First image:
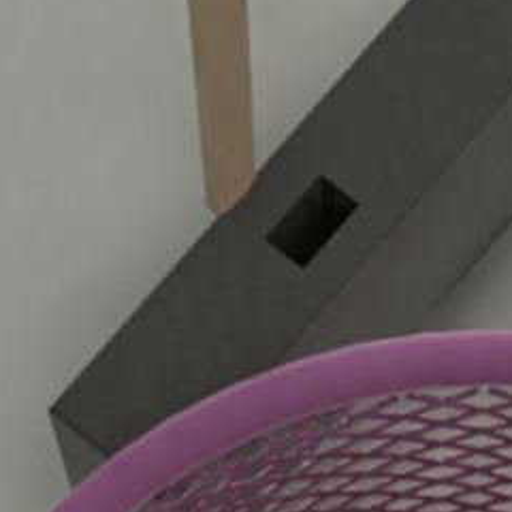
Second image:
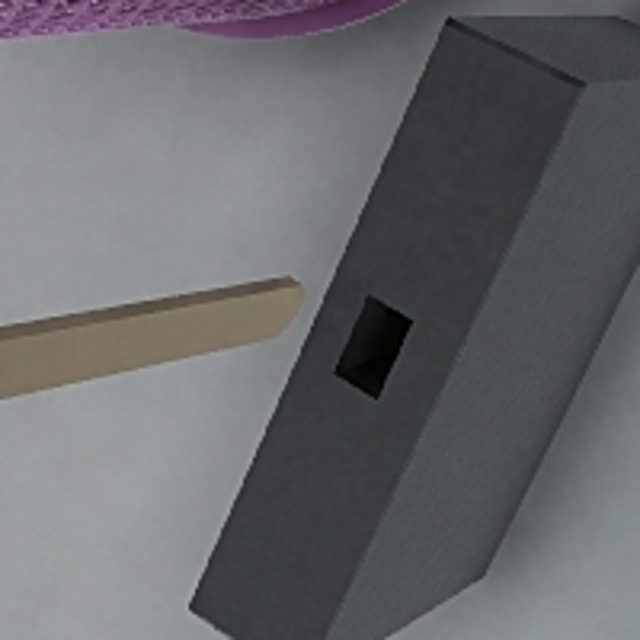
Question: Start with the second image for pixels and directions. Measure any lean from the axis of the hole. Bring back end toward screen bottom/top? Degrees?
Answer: Toward screen bottom, 1.9°

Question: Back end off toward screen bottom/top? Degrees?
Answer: Toward screen top, 1.9°

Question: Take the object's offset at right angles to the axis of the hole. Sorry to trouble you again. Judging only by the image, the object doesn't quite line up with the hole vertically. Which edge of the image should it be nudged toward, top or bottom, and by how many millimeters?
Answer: Bottom, 5 mm

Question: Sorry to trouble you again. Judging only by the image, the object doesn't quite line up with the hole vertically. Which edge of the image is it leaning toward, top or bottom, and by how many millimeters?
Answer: Top, 5 mm

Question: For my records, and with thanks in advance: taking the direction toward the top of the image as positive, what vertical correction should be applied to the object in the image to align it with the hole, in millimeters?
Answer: -5 mm

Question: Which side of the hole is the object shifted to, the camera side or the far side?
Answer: The camera side, 7 mm.

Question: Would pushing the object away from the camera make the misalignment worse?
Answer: No

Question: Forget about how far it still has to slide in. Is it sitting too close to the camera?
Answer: Yes
